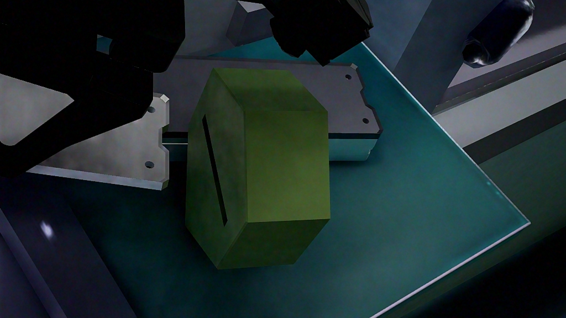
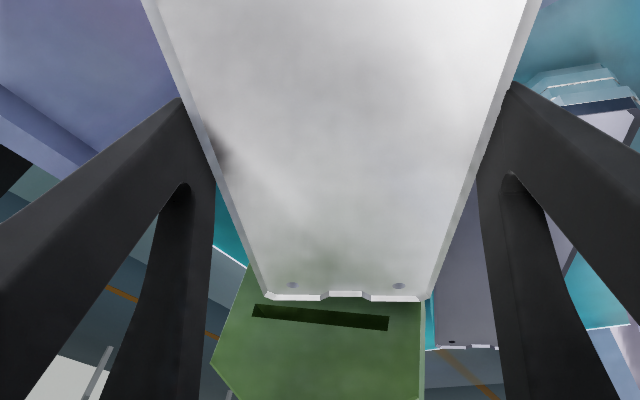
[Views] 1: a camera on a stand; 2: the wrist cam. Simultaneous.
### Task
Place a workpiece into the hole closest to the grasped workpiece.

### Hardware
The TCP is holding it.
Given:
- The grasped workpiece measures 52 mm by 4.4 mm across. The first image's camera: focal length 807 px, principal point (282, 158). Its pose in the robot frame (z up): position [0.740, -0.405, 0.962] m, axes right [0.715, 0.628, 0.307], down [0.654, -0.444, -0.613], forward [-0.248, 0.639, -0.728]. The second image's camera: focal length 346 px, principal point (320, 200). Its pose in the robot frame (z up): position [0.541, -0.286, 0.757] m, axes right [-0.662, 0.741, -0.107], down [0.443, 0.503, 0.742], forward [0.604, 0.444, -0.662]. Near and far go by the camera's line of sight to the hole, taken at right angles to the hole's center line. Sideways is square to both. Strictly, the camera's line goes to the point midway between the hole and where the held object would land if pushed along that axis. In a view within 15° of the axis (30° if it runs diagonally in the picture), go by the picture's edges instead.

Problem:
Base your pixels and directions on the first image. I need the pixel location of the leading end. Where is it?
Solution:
(168, 140)
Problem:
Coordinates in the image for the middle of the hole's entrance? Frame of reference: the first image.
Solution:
(214, 168)
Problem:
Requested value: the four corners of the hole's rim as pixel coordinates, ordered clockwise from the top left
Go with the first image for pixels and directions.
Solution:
(205, 112), (227, 221), (224, 227), (201, 119)
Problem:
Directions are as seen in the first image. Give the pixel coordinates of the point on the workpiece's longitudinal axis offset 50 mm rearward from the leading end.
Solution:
(46, 121)
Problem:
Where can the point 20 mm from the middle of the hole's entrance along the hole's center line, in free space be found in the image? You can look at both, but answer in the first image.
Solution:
(167, 169)
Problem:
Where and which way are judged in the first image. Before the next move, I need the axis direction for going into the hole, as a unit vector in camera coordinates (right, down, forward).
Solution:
[0.92, -0.01, 0.40]
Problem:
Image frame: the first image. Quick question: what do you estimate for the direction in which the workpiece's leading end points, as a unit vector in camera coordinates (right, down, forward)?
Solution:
[0.95, 0.15, 0.29]
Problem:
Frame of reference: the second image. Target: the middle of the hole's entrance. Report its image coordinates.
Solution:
(316, 316)
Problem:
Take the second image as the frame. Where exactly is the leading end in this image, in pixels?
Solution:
(345, 294)
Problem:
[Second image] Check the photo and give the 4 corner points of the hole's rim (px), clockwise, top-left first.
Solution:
(255, 303), (389, 316), (388, 331), (250, 316)
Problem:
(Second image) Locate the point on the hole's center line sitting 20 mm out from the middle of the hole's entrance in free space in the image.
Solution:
(300, 290)
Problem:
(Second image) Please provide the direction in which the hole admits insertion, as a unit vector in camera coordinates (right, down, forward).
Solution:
[0.26, 0.66, 0.70]
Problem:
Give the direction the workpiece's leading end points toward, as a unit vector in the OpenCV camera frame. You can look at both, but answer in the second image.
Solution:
[0.07, 0.66, 0.75]
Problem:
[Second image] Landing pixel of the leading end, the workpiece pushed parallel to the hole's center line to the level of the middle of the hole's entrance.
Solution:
(355, 317)
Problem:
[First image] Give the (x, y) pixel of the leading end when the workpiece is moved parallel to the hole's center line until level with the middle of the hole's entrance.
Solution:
(207, 140)
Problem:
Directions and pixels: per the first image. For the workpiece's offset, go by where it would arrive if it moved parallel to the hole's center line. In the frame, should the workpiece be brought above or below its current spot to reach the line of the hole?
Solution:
Below
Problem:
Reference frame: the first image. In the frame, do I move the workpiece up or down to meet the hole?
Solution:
down
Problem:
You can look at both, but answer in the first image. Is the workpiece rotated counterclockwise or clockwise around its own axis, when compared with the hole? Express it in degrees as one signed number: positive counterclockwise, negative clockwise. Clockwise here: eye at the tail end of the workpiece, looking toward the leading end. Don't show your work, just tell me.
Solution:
+10
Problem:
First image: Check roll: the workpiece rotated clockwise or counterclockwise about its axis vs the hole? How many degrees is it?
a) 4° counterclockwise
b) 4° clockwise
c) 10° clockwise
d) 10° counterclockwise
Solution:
d
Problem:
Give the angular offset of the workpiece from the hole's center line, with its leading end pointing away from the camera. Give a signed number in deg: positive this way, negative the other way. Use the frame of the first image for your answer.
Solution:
-6
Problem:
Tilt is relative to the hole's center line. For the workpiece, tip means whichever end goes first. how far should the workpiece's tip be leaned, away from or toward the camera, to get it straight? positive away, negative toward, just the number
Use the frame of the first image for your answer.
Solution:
+6°
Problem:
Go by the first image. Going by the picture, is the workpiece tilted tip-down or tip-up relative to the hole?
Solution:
tip-down
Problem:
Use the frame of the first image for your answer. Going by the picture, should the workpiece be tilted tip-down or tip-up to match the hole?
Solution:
tip-up
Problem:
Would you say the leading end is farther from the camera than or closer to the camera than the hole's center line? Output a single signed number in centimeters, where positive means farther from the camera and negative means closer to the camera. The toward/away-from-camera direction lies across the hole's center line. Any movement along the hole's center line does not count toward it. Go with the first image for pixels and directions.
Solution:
+0.85
